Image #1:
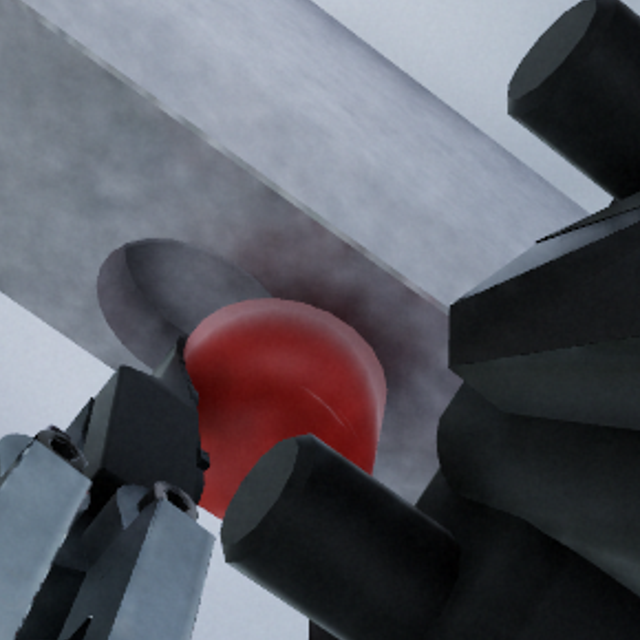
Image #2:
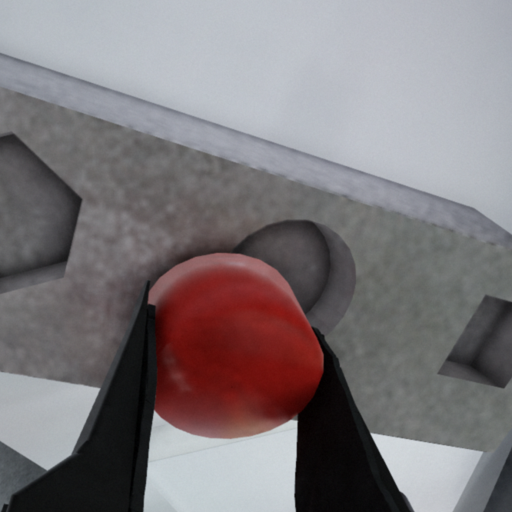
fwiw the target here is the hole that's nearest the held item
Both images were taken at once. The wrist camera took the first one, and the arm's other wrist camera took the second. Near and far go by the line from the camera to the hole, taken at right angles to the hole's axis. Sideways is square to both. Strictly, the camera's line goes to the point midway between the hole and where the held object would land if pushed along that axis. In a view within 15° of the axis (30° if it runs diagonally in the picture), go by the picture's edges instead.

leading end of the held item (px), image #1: [282, 383]
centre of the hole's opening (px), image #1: [192, 321]
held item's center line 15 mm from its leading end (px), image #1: [262, 450]
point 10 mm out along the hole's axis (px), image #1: [166, 365]
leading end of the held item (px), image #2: [218, 318]
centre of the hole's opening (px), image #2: [285, 292]
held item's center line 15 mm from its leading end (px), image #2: [229, 375]
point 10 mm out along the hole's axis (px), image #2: [307, 313]
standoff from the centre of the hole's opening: 5.8 mm
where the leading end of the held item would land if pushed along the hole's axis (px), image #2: [210, 306]
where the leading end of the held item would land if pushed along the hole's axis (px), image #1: [295, 356]
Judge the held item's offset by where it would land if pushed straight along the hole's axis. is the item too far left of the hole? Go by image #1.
no
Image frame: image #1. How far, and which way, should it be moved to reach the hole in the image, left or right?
16.6 mm left
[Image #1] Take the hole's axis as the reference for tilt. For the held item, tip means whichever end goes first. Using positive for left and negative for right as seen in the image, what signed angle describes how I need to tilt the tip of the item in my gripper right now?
-6°
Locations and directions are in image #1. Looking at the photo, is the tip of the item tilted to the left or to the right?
To the left.
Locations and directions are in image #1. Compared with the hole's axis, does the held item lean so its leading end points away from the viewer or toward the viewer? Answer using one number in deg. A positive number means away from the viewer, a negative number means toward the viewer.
+12
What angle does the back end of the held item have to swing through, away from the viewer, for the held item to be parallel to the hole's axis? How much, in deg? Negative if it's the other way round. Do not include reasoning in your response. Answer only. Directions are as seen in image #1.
+12
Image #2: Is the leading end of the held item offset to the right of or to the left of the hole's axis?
left
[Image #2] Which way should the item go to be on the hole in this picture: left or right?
right
